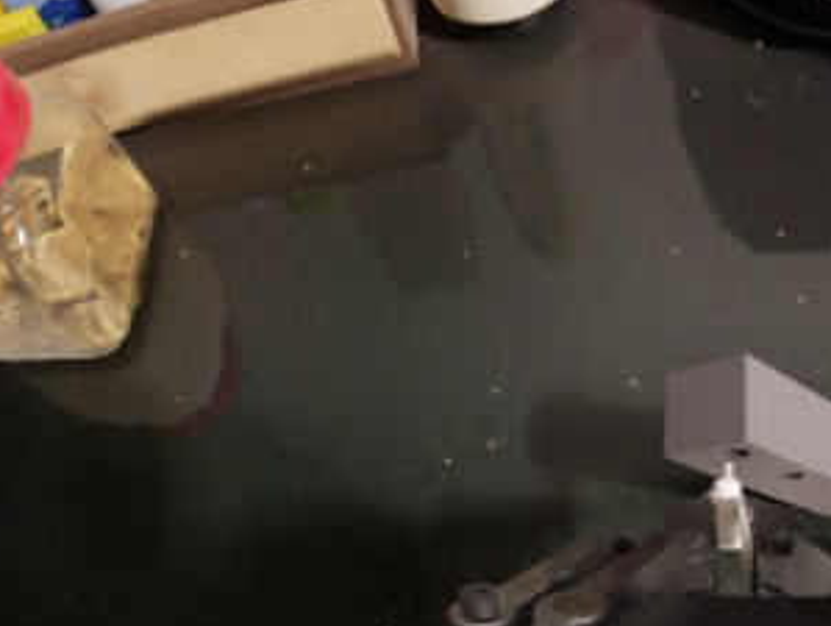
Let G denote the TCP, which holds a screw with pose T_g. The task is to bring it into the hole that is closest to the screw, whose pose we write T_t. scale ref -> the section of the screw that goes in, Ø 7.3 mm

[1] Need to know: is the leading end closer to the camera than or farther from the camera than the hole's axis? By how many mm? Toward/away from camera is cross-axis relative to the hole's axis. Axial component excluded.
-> Can't tell exactly from this view: somewhere between 10 mm closer and 2 mm farther. A closer look or another angle would help.

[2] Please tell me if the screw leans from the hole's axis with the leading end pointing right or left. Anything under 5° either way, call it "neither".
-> neither

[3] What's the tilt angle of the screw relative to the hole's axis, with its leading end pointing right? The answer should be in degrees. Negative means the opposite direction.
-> 0

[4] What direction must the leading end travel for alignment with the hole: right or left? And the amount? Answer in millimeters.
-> right, 2 mm

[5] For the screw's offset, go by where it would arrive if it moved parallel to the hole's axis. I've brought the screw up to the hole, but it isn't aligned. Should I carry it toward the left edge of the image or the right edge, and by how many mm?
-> The right edge, 2 mm

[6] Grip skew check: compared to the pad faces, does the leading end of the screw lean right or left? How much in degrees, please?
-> 0°
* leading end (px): (726, 462)
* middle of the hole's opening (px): (734, 453)
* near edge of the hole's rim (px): (734, 448)
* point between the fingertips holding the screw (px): (725, 498)
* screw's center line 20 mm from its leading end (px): (725, 535)
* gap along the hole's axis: 3 mm
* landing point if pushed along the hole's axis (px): (726, 453)
